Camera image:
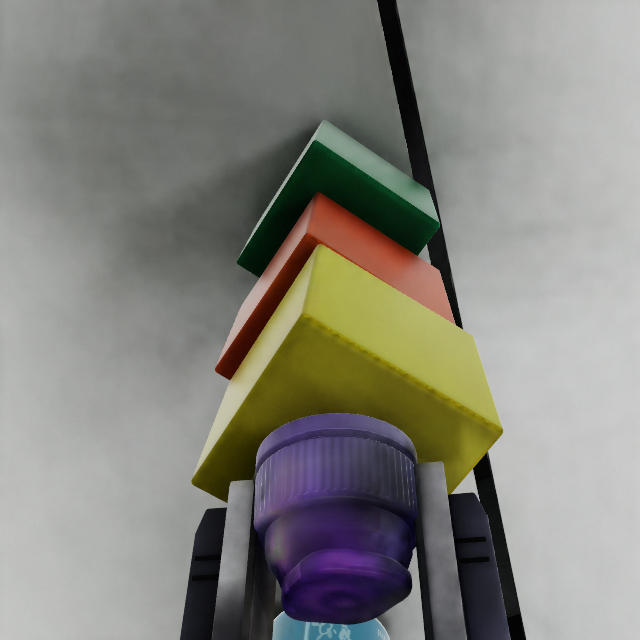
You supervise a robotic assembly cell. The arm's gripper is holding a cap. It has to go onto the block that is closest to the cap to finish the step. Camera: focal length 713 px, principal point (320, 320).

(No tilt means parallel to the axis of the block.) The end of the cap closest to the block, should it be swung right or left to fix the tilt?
It should be swung right.
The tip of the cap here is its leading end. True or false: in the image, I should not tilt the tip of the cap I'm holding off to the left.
True
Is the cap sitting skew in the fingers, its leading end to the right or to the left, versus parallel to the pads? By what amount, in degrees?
0 deg
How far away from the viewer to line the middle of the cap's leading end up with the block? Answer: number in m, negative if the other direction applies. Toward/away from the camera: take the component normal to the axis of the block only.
+0.006
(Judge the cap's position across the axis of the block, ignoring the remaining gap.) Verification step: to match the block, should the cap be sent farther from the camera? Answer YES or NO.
YES
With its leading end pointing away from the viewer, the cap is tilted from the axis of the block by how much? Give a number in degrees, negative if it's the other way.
-23
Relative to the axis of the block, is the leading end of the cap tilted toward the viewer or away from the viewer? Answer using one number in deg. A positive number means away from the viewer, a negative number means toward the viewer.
-23
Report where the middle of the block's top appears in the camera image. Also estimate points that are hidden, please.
(341, 459)
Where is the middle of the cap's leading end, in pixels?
(336, 459)
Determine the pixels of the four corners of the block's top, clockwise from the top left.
(301, 311), (507, 432), (375, 585), (187, 484)
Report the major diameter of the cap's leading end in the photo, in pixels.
160
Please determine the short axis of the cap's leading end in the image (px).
88
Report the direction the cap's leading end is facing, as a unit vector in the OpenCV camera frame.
[0.00, -0.72, 0.70]
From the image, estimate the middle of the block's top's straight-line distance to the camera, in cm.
15.7 cm
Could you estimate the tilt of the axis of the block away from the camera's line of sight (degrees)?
34
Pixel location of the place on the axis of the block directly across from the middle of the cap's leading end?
(340, 485)
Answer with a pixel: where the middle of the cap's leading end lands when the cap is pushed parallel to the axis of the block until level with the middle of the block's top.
(338, 434)
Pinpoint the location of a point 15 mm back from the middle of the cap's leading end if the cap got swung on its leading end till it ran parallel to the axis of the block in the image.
(332, 506)
